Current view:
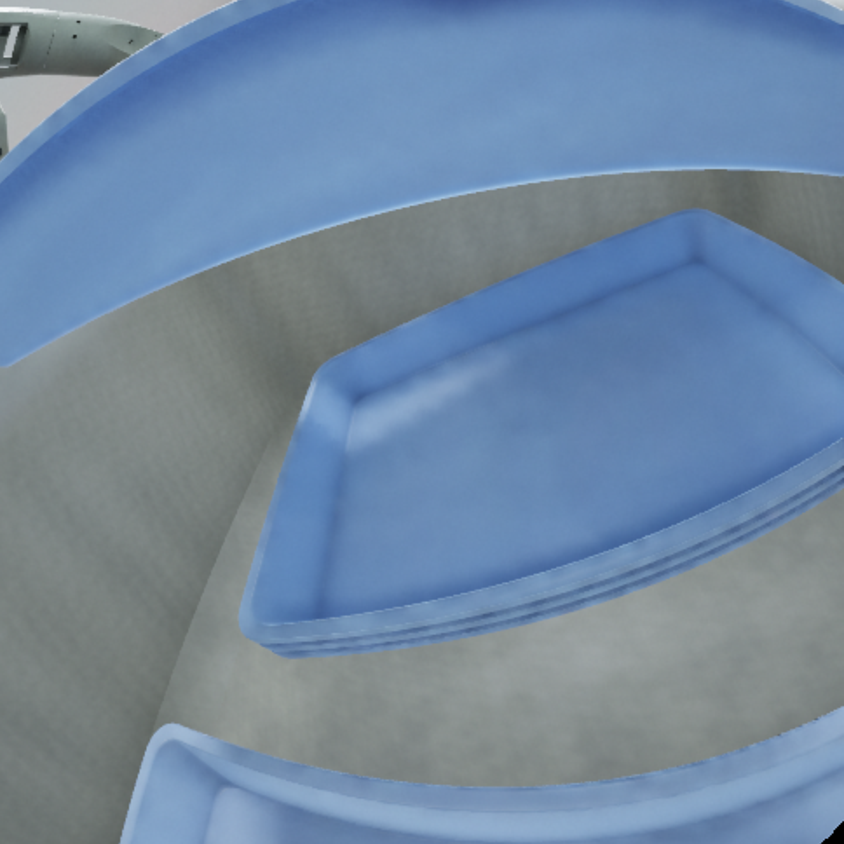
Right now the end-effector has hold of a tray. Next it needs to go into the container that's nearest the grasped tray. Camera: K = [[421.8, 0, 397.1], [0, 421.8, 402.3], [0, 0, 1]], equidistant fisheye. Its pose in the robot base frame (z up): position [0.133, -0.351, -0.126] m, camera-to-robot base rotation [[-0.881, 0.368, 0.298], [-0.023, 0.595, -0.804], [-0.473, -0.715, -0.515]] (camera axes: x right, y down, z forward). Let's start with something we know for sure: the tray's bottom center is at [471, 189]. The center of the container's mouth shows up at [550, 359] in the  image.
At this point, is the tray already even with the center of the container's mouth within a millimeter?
no

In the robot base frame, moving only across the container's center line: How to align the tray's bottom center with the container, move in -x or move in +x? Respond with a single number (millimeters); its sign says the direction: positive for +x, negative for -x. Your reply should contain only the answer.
-3.4
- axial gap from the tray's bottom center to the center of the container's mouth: 80.4 mm

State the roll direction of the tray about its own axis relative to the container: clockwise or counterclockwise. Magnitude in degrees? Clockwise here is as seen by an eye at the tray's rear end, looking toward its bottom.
4° counterclockwise

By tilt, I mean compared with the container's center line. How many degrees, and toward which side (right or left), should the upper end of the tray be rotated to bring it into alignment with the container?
13° to the left

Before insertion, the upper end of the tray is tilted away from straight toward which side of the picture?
Right

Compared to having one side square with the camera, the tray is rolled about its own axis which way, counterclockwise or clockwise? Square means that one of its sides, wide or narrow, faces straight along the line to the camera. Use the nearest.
counterclockwise

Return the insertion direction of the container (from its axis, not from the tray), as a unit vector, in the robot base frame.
[0.00, 0.00, -1.00]

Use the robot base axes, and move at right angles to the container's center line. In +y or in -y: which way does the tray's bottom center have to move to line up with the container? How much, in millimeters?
7.6 mm -y
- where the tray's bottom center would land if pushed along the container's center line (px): [547, 371]

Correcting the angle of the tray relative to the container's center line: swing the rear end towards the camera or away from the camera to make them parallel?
towards

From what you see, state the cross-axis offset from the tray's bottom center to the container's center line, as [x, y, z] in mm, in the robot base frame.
[-3.4, -7.6, 0.0]
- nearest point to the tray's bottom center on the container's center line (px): [477, 183]

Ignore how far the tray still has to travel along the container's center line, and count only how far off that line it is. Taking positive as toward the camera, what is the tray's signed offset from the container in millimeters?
+7.9 mm

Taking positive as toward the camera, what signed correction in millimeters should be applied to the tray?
-7.9 mm
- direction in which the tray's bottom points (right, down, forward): [0.25, 0.86, 0.44]
